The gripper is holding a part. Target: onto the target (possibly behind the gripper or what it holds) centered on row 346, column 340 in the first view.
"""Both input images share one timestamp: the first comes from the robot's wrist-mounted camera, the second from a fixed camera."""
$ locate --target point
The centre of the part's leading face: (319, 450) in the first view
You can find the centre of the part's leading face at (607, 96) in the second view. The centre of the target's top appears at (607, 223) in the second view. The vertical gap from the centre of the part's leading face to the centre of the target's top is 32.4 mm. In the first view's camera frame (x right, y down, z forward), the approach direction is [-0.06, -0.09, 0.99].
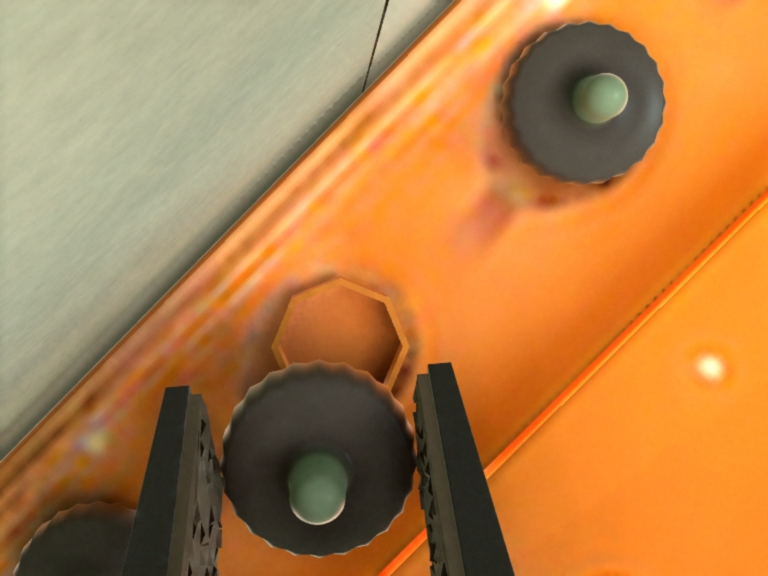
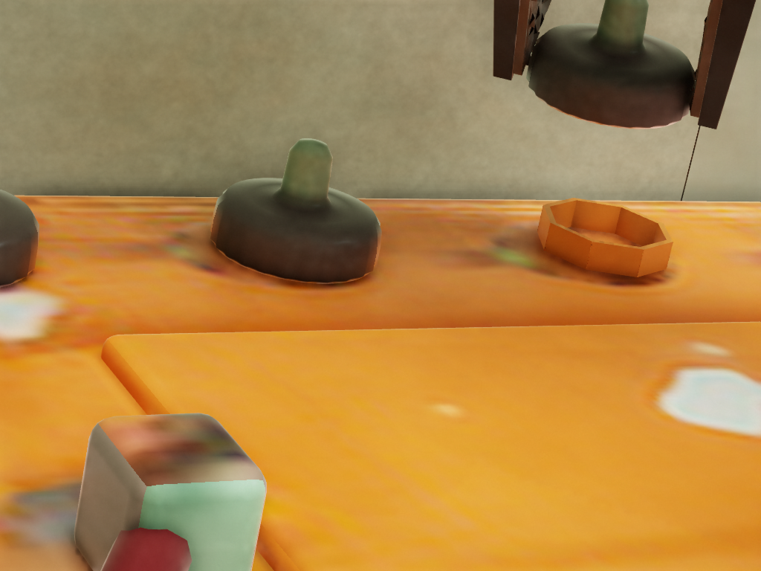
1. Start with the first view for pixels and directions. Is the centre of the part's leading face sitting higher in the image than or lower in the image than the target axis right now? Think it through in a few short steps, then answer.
Leading end at (319, 450), target at (340, 346)
Gap along the axis ≈ 32.4 mm
Pushed straight on, it lands at (321, 411)
Its miss has a component of 64.2 px toward the bottom of the picture
Scale that way ≈ 4.44 px/mm
Offset = 64.2 / 4.44 = 14.5 mm
Answer: Lower
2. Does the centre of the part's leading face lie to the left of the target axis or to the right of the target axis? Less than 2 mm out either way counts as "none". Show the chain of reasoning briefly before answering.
Leading end at (319, 450), target at (340, 346)
Gap along the axis ≈ 32.4 mm
Pushed straight on, it lands at (321, 411)
Its miss has a component of 19.3 px to the left
Scale that way ≈ 4.51 px/mm
Offset = 19.3 / 4.51 = 4.3 mm
Answer: Left
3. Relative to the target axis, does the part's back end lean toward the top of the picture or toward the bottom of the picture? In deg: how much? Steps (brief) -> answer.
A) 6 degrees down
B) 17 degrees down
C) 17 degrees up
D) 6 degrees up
Leading end at (319, 450)
20 mm back along its center line: (317, 493)
If it were straight, that would be at (317, 482)
The difference has a component of 11.8 px toward the bottom of the picture
At about 5.86 px/mm, that's 11.8 / 5.86 = 2.0 mm
Its back end leans asin(2.0 / 20) = 6° that way, so its leading end points toward the top of the picture
Answer: A
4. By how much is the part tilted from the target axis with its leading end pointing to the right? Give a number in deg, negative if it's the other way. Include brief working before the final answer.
Leading end at (319, 450)
20 mm back along its center line: (317, 493)
If it were straight, that would be at (317, 482)
The difference has a component of 0.4 px to the left
At about 6.02 px/mm, that's 0.4 / 6.02 = 0.1 mm
Its back end leans asin(0.1 / 20) = 0° that way
Answer: 0
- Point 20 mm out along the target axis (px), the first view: (341, 362)
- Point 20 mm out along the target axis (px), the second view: (627, 139)
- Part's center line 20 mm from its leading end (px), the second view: (625, 9)
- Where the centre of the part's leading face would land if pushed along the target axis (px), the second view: (574, 235)
